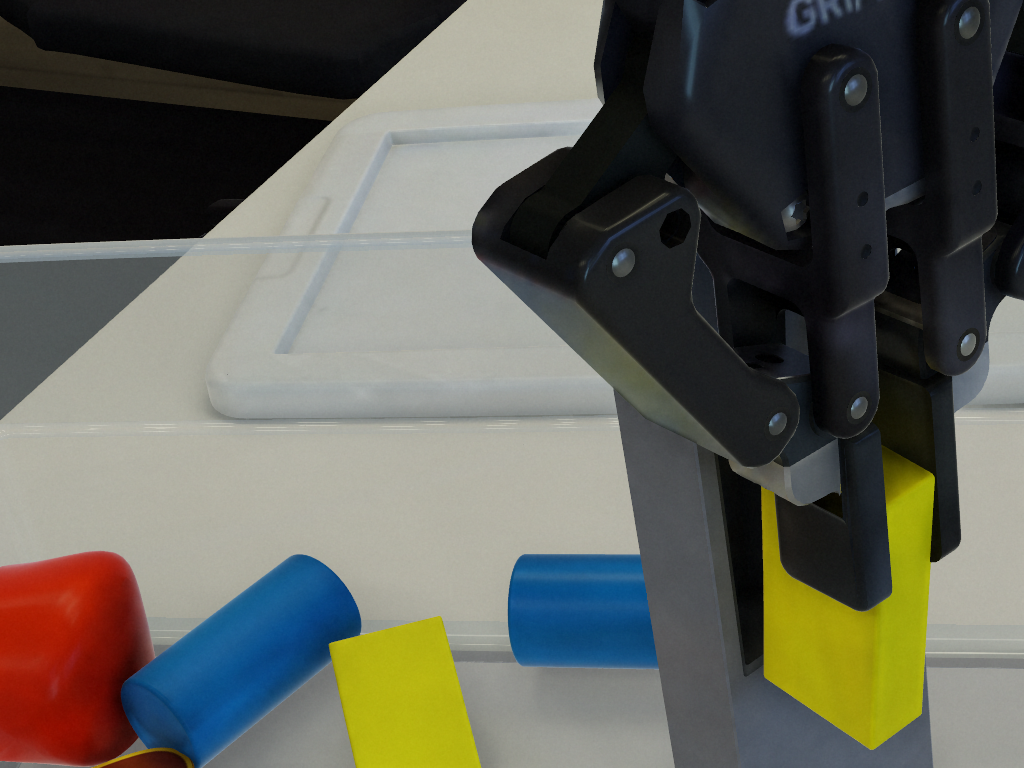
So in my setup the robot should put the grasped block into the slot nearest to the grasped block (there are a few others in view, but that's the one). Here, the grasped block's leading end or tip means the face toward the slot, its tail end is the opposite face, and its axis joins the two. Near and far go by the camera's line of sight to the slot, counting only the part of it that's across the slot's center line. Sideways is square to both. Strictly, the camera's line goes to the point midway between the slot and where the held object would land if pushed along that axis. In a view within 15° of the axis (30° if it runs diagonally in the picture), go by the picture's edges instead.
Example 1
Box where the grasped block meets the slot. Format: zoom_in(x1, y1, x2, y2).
zoom_in(444, 188, 1024, 768)
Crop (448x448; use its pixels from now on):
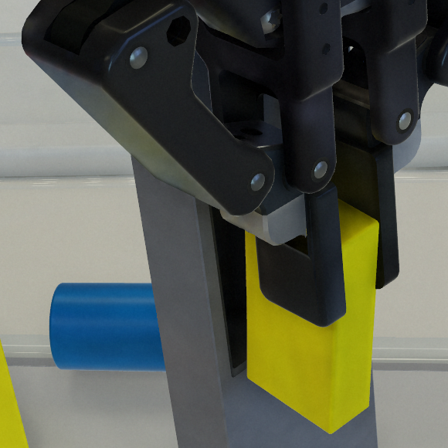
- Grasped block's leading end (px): (265, 276)
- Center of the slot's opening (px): (247, 255)
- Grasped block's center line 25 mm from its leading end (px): (341, 325)
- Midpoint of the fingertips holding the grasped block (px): (327, 286)
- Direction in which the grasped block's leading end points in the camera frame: [-0.64, -0.41, 0.65]
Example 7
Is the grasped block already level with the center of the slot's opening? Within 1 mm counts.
No
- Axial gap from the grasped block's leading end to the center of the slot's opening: 8 mm
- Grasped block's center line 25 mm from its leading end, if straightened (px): (341, 318)
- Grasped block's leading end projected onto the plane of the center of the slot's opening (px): (242, 264)
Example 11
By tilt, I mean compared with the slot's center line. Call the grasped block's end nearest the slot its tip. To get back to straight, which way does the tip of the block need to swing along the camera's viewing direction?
Away from the camera
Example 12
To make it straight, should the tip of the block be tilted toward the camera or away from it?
The tip should be tilted 3.7° away from the camera.
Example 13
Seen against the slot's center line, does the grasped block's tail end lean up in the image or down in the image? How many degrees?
Down, 3.3°
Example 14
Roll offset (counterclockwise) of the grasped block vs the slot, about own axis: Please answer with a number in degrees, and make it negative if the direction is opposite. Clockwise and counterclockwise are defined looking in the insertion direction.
-1.7
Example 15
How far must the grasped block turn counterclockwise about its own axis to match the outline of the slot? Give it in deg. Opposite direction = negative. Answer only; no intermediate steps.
1.7
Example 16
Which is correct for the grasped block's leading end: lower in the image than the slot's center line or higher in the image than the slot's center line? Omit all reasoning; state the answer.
Lower
